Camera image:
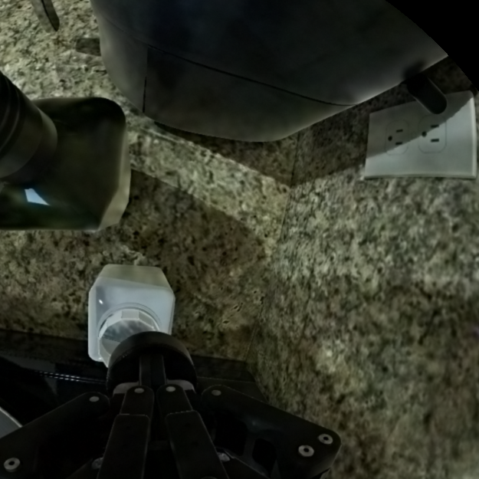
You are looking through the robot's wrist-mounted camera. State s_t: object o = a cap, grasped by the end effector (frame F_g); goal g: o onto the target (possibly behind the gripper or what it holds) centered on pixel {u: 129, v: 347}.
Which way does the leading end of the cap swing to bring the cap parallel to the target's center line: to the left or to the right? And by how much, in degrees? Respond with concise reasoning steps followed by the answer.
Leading end at [150, 369]
10 mm back along its center line: [151, 377]
If it were straight, that would be at [151, 377]
The difference has a component of 0.2 px to the right
At about 1.59 px/mm, that's 0.2 / 1.59 = 0.1 mm
Its tail end leans asin(0.1 / 10) = 1° that way, so its leading end points to the left
So: right, 1°
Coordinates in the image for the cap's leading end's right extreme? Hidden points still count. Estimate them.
[191, 366]
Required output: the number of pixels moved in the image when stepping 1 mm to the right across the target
1.3
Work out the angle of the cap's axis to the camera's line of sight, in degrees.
31°
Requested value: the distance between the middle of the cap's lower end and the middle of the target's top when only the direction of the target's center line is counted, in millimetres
32.6 mm
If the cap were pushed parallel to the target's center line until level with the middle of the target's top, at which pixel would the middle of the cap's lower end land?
[147, 347]
